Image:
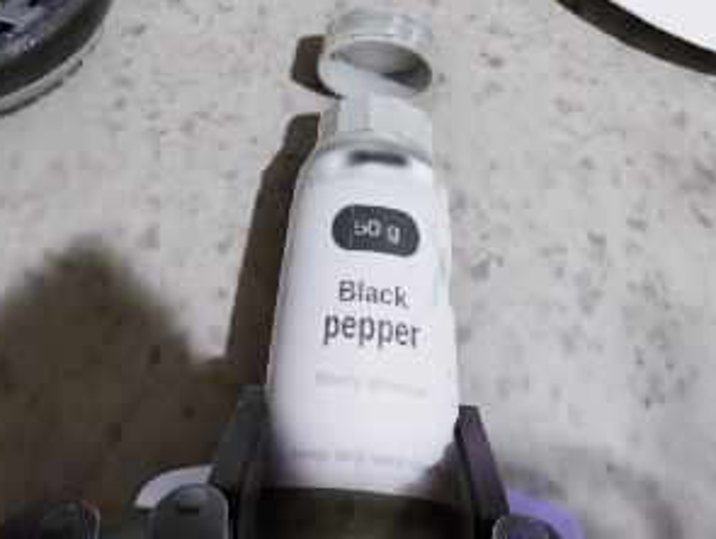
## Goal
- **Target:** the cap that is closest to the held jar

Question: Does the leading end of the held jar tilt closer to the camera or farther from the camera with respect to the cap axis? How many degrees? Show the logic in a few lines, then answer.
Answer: Leading end at (374,128)
50 mm back along its center line: (366,297)
If it were straight, that would be at (364,301)
The difference has a component of 3.8 px closer to the camera
At about 1.1 px/mm, that's 3.8 / 1.1 = 3.5 mm
Its back end leans asin(3.5 / 50) = 4° that way, so its leading end points farther from the camera
Answer: Farther, 4 degrees
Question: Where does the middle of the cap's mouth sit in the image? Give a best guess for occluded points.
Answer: (376,73)
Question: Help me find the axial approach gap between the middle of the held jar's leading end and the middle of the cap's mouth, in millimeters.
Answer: 20.8 mm
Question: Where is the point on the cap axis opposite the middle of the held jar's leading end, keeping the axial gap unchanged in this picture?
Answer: (373,128)
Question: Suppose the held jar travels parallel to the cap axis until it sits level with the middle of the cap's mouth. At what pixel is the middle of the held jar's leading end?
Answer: (378,74)
